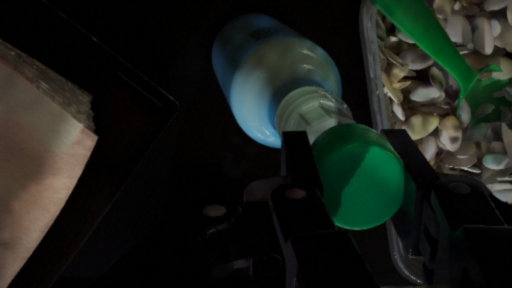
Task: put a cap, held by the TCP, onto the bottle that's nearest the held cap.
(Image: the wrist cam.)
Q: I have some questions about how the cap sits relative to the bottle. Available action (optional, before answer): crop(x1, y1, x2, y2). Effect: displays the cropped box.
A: crop(260, 80, 410, 230)
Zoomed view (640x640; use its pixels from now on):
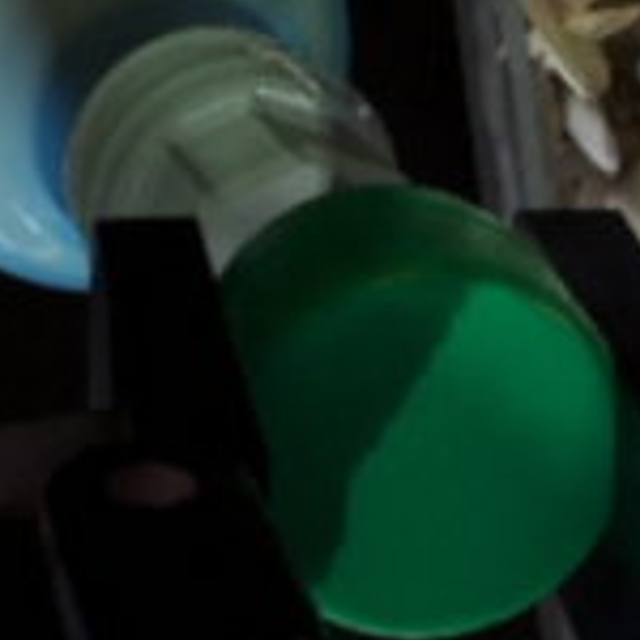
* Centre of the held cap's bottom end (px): (374, 360)
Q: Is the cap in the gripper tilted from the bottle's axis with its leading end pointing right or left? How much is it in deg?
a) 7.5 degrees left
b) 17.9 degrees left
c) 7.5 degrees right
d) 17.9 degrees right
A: c
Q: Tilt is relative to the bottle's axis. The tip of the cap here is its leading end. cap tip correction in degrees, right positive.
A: -7.5
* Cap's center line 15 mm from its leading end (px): (419, 438)
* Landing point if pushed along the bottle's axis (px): (320, 298)
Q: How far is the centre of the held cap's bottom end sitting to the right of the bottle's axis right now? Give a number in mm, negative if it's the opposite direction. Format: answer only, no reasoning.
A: 1.2
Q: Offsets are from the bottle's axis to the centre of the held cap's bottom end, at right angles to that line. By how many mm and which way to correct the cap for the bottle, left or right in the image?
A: 1.2 mm left
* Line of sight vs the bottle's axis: 25.6 degrees
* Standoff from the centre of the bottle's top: 12.6 mm
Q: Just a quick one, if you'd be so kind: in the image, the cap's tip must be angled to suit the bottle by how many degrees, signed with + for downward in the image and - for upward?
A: -2.4°
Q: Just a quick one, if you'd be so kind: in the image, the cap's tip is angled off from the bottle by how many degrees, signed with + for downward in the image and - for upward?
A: +2.4°
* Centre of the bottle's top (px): (305, 281)
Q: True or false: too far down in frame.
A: True
